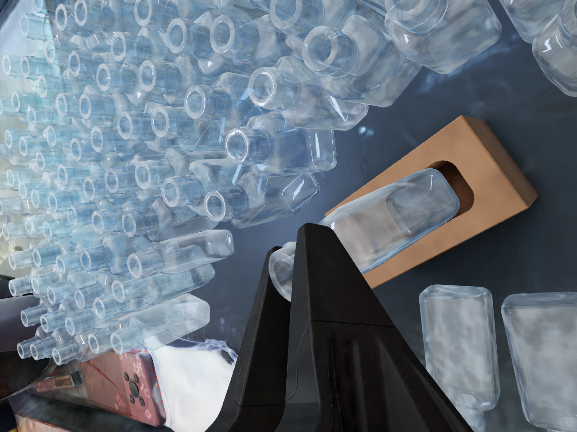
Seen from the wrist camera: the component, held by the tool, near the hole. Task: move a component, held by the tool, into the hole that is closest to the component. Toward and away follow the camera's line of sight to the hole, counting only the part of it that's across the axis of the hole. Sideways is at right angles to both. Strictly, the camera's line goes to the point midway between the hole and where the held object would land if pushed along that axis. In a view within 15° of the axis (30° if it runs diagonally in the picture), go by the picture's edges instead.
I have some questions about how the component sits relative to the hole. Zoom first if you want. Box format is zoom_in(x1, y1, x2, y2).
zoom_in(180, 20, 530, 370)
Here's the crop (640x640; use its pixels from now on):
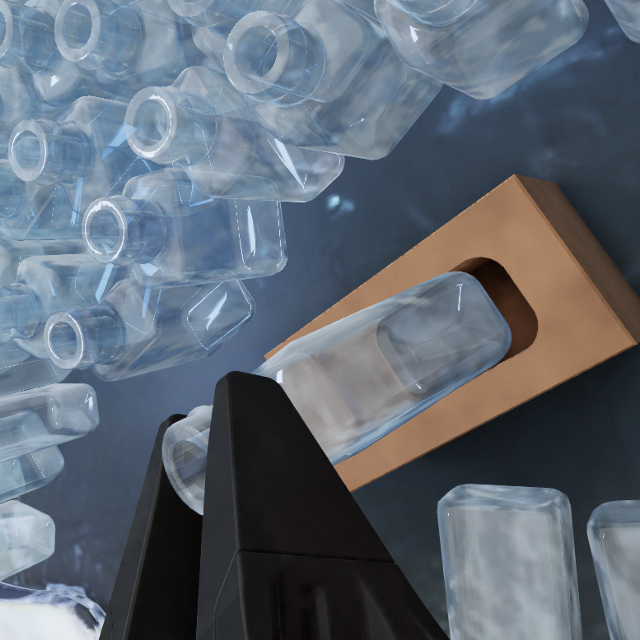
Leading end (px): (441, 335)
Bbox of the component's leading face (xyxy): [378, 269, 513, 394]

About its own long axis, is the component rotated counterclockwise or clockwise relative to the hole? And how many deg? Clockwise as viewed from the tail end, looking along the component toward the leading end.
1° clockwise
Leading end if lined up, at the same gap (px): (442, 334)

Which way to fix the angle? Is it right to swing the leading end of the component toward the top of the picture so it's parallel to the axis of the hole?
No
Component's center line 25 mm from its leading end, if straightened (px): (403, 350)

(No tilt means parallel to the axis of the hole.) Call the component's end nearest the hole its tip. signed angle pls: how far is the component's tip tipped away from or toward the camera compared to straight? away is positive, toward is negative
-15°

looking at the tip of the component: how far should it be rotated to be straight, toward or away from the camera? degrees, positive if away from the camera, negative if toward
+15°
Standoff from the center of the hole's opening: 7.1 mm

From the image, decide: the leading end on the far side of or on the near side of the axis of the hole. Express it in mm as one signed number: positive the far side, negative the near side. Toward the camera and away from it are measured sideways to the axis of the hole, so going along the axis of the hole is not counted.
0.4
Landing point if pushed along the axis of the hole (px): (450, 331)
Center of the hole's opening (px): (451, 331)
